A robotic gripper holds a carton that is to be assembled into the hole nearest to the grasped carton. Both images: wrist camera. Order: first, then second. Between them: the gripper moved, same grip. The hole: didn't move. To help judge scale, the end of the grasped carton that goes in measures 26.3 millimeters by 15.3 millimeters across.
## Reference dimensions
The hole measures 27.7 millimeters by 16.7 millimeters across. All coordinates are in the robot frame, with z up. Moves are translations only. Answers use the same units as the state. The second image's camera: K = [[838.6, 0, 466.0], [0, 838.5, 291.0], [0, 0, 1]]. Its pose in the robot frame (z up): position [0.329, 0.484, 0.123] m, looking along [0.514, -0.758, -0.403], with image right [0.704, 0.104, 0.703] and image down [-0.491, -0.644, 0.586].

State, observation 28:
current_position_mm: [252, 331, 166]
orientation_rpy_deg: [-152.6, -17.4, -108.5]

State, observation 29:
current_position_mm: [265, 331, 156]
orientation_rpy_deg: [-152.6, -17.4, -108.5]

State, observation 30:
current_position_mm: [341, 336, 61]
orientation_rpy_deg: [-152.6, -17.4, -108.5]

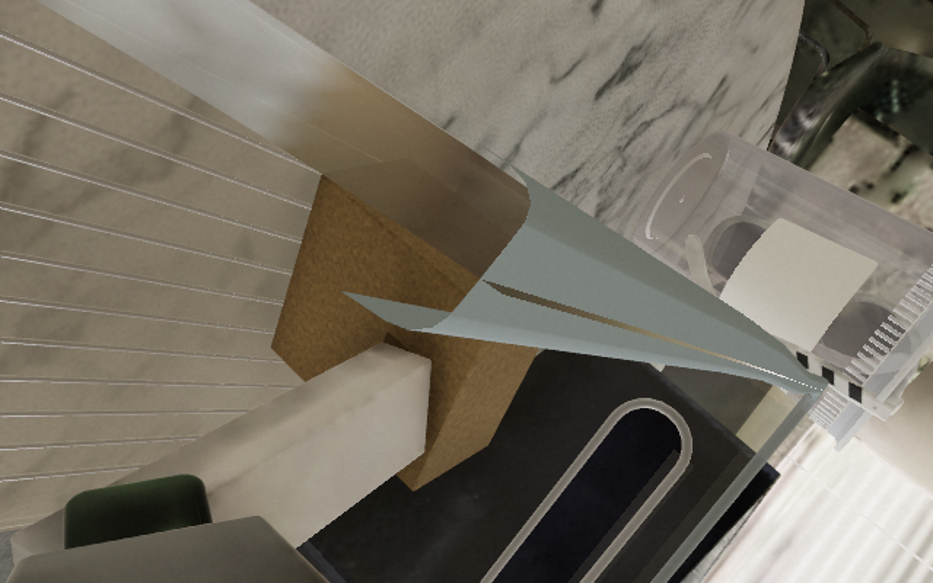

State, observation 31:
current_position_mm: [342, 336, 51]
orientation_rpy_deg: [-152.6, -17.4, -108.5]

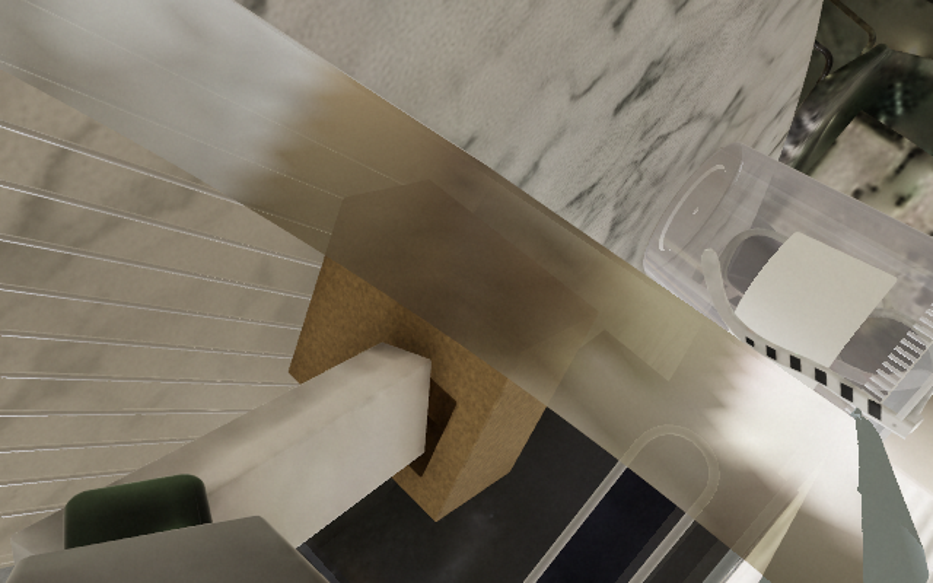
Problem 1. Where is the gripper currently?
[342, 336, 51]

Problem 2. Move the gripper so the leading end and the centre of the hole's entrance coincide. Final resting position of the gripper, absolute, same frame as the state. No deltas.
[342, 331, 56]

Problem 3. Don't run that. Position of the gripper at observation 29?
[265, 331, 156]
